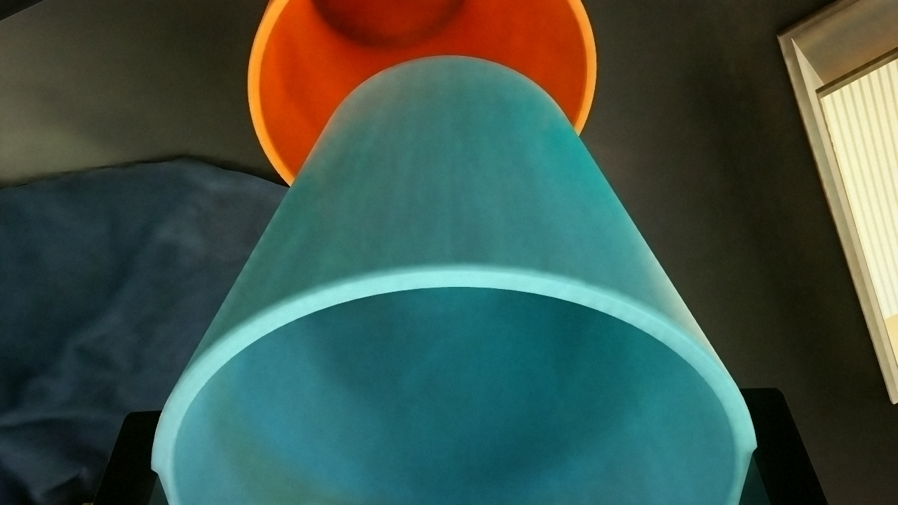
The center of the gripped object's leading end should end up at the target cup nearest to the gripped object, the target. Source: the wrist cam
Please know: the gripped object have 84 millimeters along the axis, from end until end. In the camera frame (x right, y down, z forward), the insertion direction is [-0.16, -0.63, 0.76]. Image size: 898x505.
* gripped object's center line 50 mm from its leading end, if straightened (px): [496, 343]
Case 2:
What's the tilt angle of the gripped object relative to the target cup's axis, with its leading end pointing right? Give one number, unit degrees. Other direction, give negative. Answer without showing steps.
8
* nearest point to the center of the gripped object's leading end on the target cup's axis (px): [441, 145]
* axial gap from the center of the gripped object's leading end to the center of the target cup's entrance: 20.6 mm
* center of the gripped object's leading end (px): [448, 175]
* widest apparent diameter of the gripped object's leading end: 261 px
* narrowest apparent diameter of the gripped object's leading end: 225 px
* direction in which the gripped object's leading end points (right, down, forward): [-0.01, -0.59, 0.81]
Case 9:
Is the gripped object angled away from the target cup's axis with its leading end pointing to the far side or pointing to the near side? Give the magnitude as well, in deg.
far side, 5°
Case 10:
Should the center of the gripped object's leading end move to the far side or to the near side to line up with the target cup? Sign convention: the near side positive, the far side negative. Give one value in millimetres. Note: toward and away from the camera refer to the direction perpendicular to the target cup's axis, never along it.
7.8
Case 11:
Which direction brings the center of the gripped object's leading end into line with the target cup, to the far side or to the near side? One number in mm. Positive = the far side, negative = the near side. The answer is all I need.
-7.8
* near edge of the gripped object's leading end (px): [415, 55]
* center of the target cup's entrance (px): [427, 96]
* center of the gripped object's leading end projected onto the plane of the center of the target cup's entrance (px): [434, 125]
